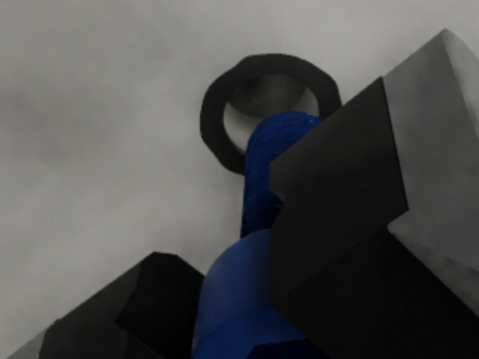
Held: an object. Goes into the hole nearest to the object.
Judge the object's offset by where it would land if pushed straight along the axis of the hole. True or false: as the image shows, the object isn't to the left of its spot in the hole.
True
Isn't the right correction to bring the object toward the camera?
Yes
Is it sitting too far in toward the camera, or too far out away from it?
Too far out away from it
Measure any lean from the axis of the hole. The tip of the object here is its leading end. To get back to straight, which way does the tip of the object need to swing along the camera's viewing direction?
Away from the camera
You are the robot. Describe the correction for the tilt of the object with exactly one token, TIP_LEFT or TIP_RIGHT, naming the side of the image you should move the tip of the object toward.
TIP_LEFT
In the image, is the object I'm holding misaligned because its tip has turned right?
Yes
